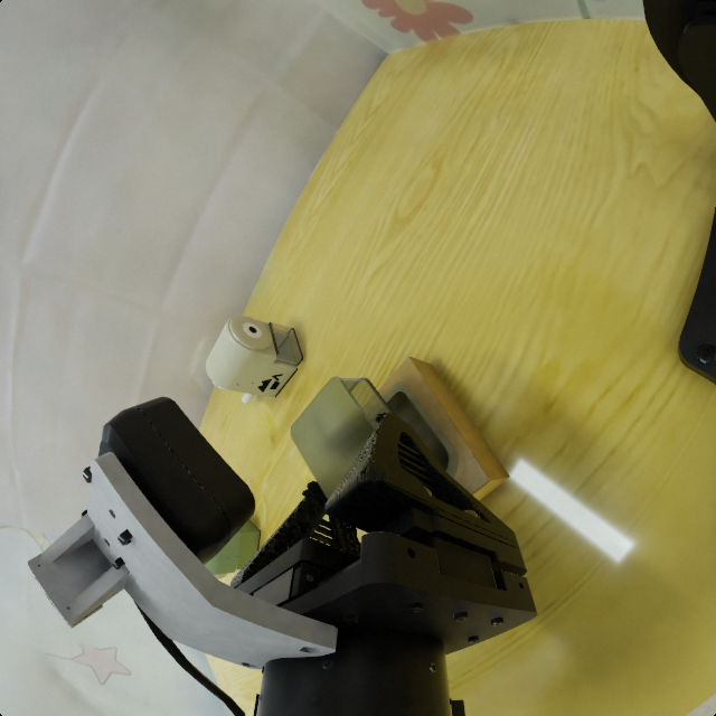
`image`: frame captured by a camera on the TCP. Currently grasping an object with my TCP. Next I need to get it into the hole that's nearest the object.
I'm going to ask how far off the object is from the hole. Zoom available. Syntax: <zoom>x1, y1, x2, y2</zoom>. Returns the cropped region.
<zoom>260, 290, 510, 540</zoom>
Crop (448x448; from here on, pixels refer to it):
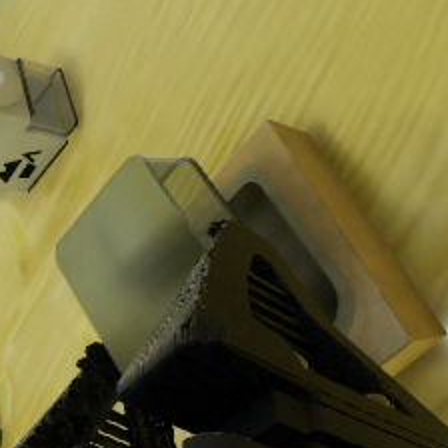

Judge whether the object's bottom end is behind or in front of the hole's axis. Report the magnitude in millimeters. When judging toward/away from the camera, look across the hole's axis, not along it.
0 mm

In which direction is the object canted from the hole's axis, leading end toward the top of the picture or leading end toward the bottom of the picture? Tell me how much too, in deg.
up, 10 degrees

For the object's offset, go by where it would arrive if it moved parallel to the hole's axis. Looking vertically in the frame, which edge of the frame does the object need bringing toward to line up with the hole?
The bottom edge

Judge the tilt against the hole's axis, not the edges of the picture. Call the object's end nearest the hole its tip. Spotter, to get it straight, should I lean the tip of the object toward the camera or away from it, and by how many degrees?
Toward the camera, 9°

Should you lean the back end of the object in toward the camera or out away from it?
away

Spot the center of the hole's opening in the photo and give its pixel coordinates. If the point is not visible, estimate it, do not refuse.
(246, 290)

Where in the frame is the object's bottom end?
(192, 275)

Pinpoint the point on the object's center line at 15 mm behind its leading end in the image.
(161, 283)

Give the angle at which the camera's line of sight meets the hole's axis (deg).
40 degrees

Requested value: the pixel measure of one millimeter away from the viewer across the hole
2.3

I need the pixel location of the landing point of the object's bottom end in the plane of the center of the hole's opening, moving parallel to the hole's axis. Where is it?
(246, 278)
